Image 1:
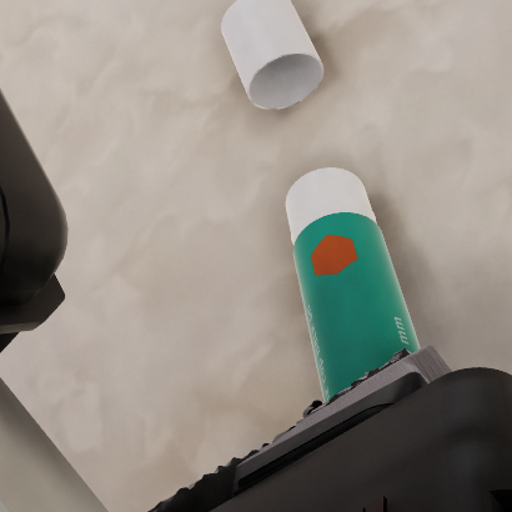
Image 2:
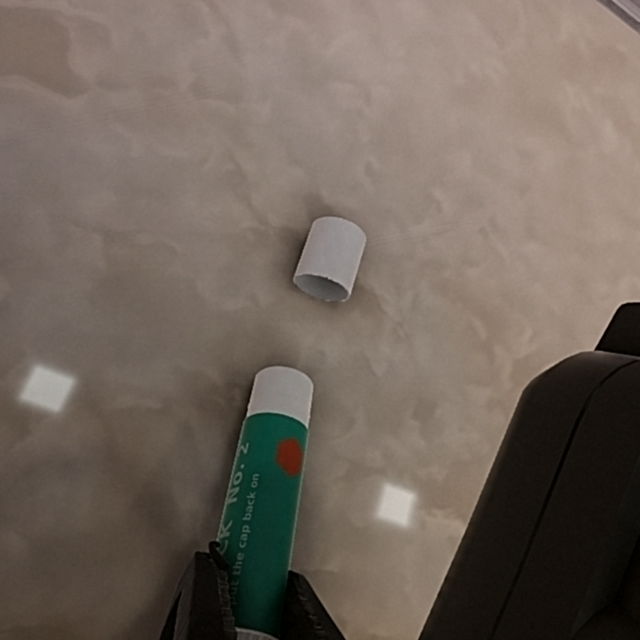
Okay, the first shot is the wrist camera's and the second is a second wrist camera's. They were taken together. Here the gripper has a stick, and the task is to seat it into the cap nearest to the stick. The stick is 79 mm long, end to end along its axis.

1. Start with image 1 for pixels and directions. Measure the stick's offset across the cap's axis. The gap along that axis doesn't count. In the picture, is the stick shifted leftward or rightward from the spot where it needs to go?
It's shifted leftward.
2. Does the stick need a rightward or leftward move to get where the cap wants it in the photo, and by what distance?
Rightward, 3 mm
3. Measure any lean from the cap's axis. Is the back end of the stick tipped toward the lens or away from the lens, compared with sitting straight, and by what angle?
Toward the lens, 20°
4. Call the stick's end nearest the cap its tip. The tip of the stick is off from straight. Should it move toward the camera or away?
toward
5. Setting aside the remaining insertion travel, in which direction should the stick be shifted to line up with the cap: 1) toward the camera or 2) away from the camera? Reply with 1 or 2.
2
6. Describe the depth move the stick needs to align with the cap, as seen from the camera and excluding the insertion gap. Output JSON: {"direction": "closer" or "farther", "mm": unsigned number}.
{"direction": "farther", "mm": 1}
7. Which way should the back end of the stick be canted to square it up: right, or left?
It should be canted right.
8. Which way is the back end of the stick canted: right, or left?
It's canted left.
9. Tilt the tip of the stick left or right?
Left
